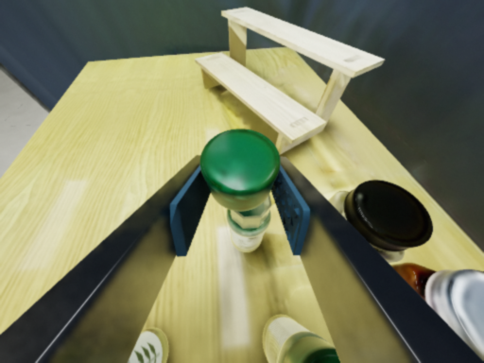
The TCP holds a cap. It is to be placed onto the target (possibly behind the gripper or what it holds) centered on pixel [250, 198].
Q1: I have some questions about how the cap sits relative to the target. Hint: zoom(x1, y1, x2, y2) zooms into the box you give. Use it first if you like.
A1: zoom(180, 100, 310, 230)
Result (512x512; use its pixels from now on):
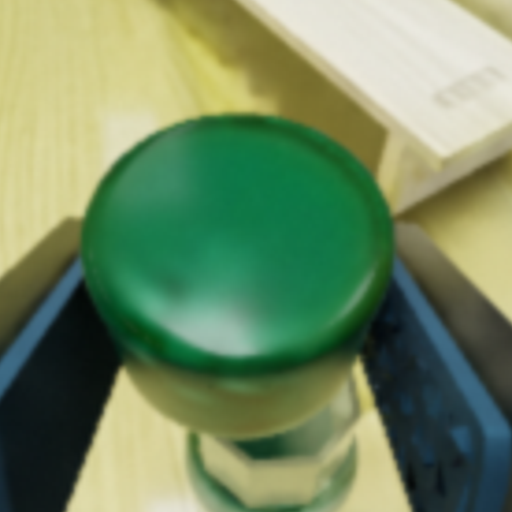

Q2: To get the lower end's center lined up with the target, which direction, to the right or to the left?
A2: right

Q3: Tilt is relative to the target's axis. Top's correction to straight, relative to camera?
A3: 5° away from the camera.

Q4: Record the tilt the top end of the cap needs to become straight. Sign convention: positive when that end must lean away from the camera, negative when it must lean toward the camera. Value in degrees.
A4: 5°

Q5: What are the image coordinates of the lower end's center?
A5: (239, 322)

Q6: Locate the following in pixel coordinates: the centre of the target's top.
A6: (276, 388)

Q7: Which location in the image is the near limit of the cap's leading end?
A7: (230, 440)

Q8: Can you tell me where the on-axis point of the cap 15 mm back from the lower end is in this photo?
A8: (238, 263)

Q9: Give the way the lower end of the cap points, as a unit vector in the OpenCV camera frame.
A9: [0.00, 0.47, 0.88]

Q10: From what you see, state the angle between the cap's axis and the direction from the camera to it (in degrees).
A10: 28

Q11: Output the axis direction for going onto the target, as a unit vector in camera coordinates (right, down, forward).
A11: [-0.01, 0.54, 0.84]

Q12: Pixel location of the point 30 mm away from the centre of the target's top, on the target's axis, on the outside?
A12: (288, 281)

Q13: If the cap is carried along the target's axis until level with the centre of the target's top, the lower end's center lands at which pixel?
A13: (238, 386)

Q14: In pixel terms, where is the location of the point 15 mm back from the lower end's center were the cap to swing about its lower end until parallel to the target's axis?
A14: (239, 254)
